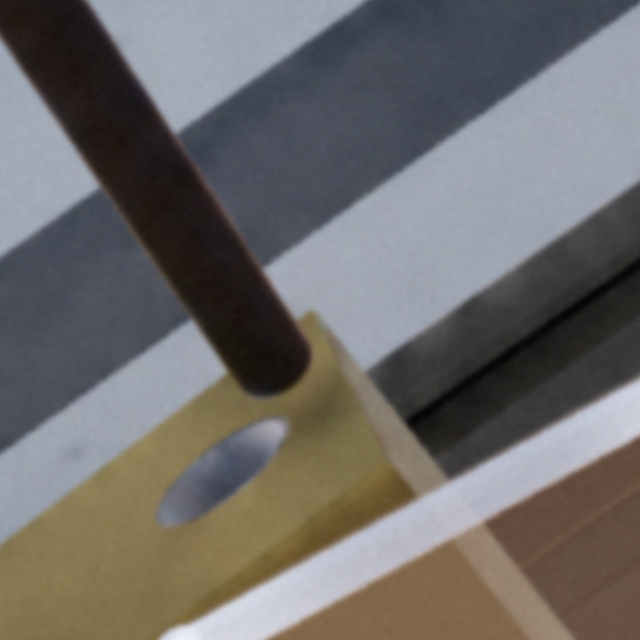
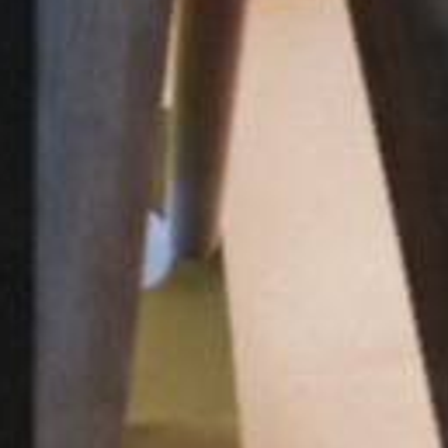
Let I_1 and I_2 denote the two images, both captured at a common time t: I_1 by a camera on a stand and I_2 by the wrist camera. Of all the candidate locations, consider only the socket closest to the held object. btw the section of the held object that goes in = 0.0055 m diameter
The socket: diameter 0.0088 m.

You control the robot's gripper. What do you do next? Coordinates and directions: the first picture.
Swing the held object's back end 4.2° left and 2.1° farther from the camera, pivoting on its leading end. Shift the held object 6.1 mm left and 1.8 mm farther from the camera. Then guide it straight in.
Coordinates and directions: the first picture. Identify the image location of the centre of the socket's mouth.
(222, 471)
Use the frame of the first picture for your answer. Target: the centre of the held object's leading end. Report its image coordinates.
(286, 382)
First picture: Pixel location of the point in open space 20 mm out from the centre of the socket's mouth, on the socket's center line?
(16, 213)
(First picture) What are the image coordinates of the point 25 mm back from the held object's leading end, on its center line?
(57, 40)
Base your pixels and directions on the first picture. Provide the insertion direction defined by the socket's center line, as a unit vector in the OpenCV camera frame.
[0.58, 0.76, 0.29]
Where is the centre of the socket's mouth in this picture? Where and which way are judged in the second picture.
(123, 248)
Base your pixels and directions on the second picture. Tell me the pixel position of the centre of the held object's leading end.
(191, 242)
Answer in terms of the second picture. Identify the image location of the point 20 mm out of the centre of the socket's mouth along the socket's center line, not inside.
(109, 134)
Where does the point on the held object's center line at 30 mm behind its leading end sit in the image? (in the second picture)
(206, 69)
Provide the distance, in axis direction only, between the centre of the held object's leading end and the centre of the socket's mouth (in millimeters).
2.4 mm
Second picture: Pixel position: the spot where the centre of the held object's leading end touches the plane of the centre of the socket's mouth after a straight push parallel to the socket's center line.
(192, 255)
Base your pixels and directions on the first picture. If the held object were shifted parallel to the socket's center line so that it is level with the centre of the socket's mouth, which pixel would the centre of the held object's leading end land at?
(310, 413)
